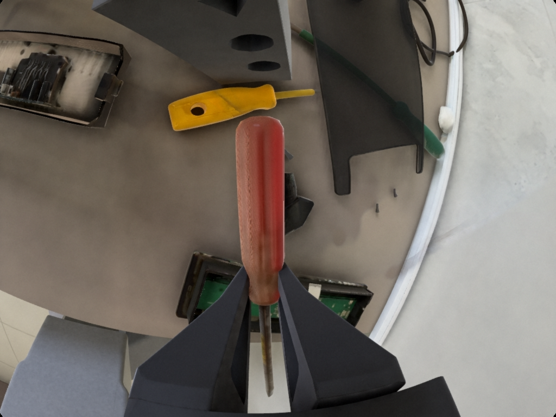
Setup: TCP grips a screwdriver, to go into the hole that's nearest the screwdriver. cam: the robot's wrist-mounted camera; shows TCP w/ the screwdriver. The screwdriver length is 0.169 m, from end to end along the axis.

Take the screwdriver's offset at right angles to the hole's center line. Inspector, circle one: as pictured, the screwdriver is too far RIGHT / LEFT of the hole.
Right
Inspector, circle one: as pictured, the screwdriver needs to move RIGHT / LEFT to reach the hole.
Left
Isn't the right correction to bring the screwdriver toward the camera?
No
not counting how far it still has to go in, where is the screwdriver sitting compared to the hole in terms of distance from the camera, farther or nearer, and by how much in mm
nearer, 10.6 mm
